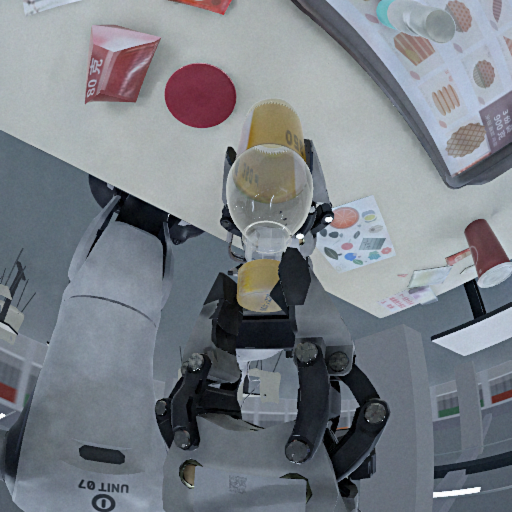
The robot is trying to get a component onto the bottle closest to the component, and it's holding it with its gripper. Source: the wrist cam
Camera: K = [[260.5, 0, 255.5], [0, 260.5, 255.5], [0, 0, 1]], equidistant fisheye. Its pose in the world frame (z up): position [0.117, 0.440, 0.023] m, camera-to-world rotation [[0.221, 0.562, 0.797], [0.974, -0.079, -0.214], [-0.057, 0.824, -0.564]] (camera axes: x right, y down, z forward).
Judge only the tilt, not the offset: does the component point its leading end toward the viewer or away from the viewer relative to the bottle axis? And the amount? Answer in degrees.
1° toward
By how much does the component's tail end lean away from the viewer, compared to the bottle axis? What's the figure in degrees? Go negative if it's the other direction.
1
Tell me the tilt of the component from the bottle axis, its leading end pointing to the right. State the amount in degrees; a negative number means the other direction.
-1
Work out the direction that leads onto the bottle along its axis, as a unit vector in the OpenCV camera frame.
[0.06, -0.82, 0.56]
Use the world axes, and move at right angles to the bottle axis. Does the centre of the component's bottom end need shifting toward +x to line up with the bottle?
Yes
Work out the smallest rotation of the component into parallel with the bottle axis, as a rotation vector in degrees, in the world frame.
[1, -1, 0]
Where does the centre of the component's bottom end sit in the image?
[265, 273]
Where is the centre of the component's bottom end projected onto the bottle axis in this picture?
[265, 277]
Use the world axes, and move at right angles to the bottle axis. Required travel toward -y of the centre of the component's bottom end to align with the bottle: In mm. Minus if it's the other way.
1.1
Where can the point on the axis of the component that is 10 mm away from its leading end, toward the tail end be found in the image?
[265, 290]
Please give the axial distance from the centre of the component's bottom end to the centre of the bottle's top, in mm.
11.1
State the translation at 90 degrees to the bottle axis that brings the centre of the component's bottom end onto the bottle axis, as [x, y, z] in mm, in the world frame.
[4.2, -1.1, 0.0]
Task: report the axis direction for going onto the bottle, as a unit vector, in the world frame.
[0.00, 0.00, -1.00]
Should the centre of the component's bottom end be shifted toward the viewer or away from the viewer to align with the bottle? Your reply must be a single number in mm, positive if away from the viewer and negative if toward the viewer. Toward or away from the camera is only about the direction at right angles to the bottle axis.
4.3
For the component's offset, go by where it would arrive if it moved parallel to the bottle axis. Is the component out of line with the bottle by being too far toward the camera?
Yes
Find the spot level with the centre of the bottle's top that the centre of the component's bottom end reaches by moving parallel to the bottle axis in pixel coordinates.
[266, 256]
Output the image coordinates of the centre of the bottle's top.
[265, 260]
